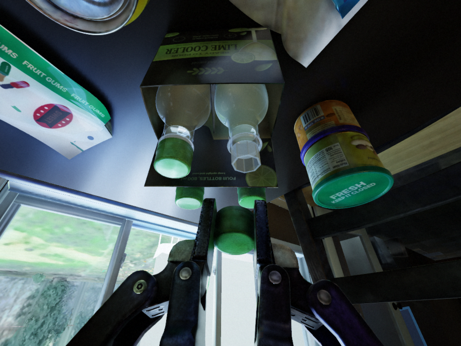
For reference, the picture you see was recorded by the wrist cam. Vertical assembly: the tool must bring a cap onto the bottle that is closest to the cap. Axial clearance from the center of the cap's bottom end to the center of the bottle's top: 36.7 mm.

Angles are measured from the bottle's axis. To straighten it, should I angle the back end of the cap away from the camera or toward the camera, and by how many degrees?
Away from the camera, 16.9 degrees

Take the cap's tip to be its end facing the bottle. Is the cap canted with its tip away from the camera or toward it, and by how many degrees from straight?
Tip away from the camera, 16.9°

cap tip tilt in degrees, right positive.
3.3

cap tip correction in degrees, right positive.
-3.3

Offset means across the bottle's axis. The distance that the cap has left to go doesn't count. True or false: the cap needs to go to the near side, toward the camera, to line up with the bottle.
True
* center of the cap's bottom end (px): [235, 219]
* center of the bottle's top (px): [246, 164]
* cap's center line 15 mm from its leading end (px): [234, 240]
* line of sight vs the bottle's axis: 51.6°
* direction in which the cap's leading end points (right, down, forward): [0.06, -0.60, 0.80]
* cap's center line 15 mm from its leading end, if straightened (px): [235, 243]
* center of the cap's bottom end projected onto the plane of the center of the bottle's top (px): [233, 173]
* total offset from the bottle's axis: 13.4 mm
